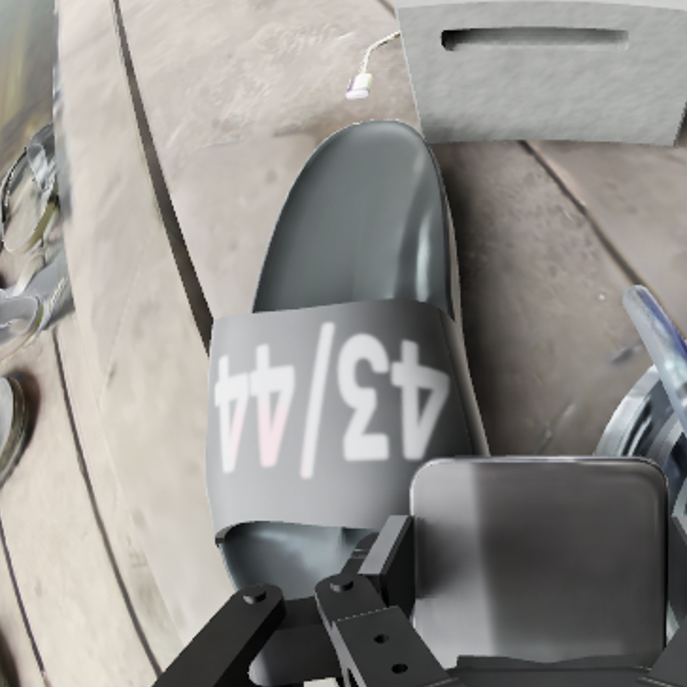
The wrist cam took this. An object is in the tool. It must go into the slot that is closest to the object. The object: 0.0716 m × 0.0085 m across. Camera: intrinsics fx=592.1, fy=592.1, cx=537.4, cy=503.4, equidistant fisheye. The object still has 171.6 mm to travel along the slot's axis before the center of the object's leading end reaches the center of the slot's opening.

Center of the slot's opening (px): [535, 38]
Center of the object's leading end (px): [538, 456]
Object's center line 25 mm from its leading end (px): [539, 547]
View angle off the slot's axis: 36°
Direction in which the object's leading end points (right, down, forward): [0.00, -1.00, 0.00]
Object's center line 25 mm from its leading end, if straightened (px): [539, 547]
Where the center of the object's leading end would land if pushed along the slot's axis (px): [535, 50]
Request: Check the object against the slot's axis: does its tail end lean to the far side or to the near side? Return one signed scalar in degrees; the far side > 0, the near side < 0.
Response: +9
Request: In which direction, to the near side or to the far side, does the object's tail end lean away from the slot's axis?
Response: Far side
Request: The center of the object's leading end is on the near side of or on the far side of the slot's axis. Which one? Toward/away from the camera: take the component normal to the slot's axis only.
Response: Far side
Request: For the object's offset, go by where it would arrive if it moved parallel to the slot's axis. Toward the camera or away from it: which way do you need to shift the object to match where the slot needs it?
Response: Toward
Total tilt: 9°
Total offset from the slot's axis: 7 mm
